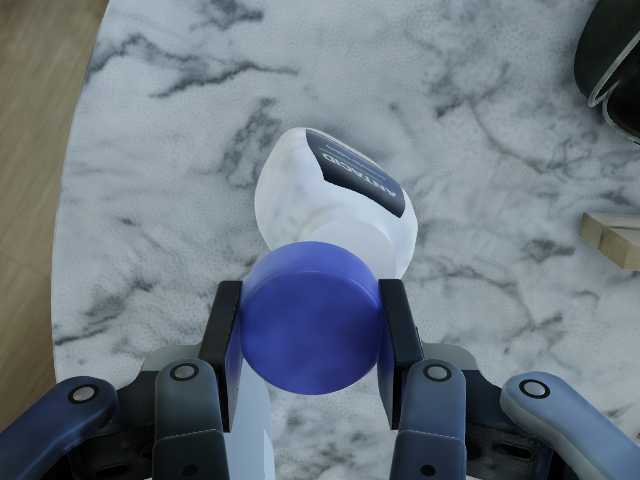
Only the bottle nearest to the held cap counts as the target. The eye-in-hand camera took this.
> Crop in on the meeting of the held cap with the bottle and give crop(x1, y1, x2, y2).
crop(110, 150, 420, 460)
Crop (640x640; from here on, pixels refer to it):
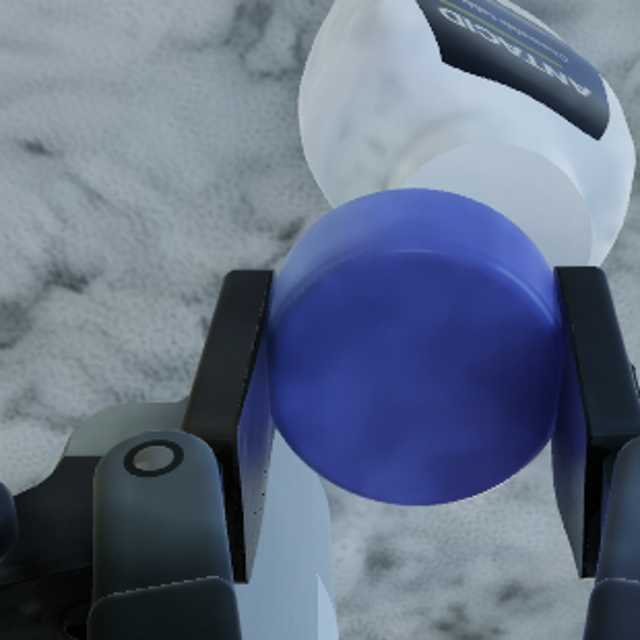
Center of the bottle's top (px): (487, 243)
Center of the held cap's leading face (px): (416, 321)
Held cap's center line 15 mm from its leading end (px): (415, 382)
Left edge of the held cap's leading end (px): (270, 337)
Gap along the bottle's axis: 41 mm
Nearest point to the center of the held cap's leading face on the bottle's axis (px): (510, 357)
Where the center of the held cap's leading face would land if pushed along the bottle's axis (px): (411, 212)
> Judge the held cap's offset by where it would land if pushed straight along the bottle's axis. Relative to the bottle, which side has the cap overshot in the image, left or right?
Left
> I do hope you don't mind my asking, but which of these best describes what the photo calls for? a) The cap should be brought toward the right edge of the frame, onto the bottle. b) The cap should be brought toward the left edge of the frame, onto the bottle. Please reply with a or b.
a
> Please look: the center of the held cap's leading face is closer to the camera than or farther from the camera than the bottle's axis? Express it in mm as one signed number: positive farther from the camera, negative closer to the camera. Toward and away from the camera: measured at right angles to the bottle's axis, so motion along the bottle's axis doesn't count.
-7
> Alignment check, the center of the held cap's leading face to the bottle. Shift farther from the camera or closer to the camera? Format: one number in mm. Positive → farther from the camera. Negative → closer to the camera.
7
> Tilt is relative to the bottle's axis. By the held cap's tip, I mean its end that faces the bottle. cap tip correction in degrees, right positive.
-2
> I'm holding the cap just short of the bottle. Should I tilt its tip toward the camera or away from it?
Away from the camera.
